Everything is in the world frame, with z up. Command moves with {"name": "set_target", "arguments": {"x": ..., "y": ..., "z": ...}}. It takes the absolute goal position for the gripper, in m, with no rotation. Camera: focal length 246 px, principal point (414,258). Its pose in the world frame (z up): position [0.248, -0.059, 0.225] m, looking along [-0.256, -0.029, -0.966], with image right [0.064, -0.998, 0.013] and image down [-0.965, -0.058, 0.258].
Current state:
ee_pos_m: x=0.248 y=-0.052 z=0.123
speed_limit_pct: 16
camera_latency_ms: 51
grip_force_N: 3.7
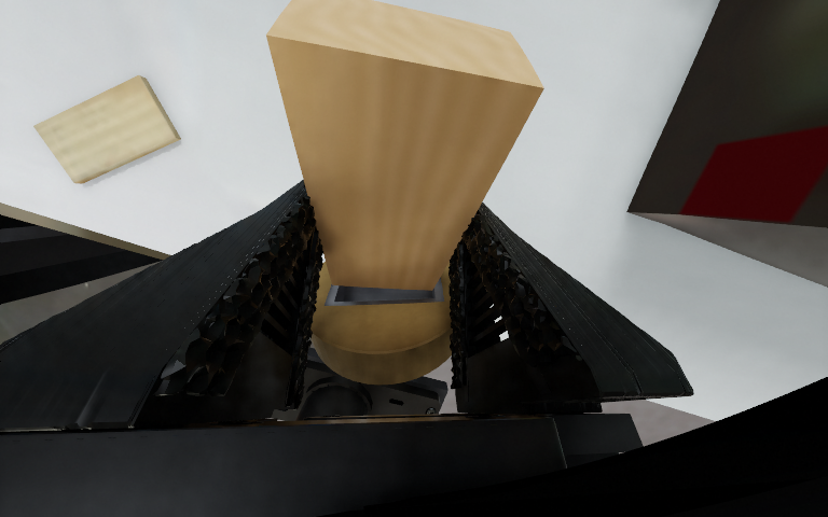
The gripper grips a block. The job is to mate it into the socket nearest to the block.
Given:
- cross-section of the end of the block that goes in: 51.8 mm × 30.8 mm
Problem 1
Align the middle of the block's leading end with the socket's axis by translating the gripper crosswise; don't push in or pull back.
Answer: {"name": "set_target", "arguments": {"x": 0.248, "y": -0.052, "z": 0.123}}
